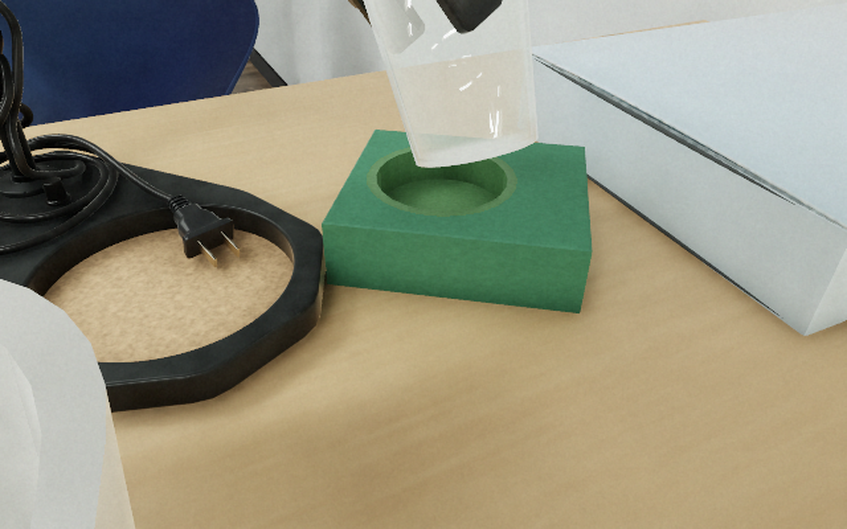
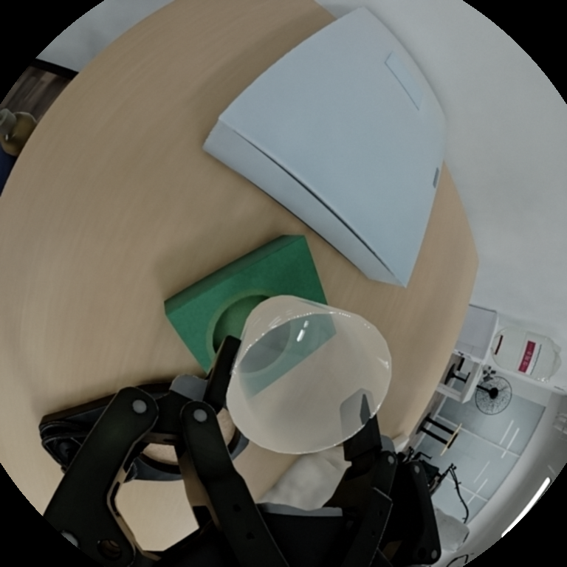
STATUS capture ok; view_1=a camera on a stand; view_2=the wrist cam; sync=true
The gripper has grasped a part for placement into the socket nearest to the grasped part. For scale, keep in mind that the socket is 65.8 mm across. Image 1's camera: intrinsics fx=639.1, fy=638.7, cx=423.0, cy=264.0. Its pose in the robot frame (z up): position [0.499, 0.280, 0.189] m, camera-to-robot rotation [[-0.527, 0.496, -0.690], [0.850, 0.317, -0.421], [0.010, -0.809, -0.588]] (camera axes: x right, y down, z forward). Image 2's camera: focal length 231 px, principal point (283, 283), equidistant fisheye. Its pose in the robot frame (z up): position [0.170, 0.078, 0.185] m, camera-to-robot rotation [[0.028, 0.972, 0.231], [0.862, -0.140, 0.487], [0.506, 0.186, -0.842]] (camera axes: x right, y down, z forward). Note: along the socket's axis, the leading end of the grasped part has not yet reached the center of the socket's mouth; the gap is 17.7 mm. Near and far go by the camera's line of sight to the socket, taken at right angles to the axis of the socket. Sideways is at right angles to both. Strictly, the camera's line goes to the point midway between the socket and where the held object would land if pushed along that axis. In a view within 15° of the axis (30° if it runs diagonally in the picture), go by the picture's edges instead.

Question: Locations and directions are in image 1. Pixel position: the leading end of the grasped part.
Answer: (476, 150)
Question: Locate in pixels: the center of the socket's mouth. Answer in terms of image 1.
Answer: (441, 176)
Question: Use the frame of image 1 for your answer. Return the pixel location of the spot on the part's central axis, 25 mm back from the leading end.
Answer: (465, 98)
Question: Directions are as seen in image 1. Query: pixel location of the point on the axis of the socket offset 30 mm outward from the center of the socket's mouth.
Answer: (443, 121)
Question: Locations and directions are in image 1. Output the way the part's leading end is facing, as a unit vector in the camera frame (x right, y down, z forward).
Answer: [0.22, 0.93, 0.31]
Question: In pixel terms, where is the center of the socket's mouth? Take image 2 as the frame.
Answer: (254, 336)
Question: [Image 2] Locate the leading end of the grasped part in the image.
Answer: (284, 335)
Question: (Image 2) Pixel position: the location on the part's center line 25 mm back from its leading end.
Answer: (290, 347)
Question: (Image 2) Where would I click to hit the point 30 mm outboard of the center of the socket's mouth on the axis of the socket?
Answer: (272, 353)
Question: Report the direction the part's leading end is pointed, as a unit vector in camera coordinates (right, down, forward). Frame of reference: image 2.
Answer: [-0.17, -0.10, 0.98]
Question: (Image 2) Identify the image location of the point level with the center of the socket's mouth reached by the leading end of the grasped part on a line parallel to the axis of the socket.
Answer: (272, 327)
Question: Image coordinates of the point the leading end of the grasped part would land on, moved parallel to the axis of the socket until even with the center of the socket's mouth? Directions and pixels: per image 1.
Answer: (474, 182)
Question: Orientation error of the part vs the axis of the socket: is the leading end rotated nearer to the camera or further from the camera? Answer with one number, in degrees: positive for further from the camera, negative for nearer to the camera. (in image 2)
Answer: 19
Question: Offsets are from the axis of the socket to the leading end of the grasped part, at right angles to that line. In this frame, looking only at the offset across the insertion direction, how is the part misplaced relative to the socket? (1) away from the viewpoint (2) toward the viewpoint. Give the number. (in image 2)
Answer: 1
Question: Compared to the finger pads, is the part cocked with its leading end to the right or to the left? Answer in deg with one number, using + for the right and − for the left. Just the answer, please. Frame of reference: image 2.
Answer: -1
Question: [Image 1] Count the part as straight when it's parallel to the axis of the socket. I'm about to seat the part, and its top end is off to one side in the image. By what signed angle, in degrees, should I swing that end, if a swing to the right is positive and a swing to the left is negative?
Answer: 14°
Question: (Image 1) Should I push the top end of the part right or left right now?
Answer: Right
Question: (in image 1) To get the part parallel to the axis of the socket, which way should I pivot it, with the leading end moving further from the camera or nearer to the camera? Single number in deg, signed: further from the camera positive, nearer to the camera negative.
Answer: 17
